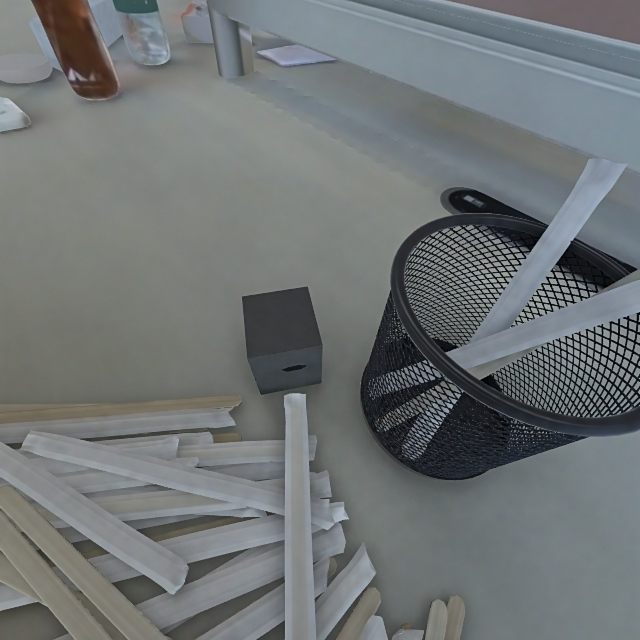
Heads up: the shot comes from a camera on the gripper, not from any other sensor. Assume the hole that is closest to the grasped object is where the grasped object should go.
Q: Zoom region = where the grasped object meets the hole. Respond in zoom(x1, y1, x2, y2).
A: zoom(200, 320, 370, 490)
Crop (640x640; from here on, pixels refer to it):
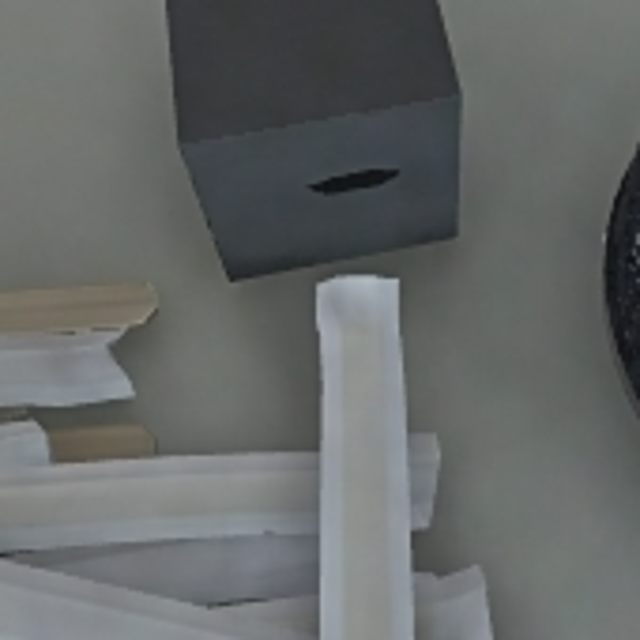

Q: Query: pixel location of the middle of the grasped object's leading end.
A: (358, 277)

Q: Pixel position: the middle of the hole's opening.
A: (353, 181)

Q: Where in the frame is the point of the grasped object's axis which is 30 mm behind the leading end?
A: (362, 524)

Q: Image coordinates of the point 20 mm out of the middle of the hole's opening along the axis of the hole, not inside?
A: (378, 319)

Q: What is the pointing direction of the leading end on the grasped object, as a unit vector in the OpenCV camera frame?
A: [-0.06, -0.81, 0.59]

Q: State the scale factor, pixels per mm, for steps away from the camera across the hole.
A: 3.4

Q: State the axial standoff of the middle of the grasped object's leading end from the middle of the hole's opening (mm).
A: 14.2 mm

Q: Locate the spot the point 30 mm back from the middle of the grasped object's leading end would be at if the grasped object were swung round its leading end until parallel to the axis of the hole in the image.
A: (400, 519)

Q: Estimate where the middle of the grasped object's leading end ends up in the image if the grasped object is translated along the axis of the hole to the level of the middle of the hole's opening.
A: (341, 181)

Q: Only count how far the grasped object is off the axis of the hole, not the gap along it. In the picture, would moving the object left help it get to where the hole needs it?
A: No

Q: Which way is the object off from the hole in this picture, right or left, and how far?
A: Left, 1.6 mm

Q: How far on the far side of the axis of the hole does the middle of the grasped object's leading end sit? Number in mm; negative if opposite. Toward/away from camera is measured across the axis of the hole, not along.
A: -0.6

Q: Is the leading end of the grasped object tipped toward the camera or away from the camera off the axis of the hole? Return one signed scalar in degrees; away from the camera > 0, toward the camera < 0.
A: 0.3

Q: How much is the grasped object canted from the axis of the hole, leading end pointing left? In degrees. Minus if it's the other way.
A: -8.5

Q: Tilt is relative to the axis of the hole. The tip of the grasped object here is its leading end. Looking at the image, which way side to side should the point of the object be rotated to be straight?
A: Left
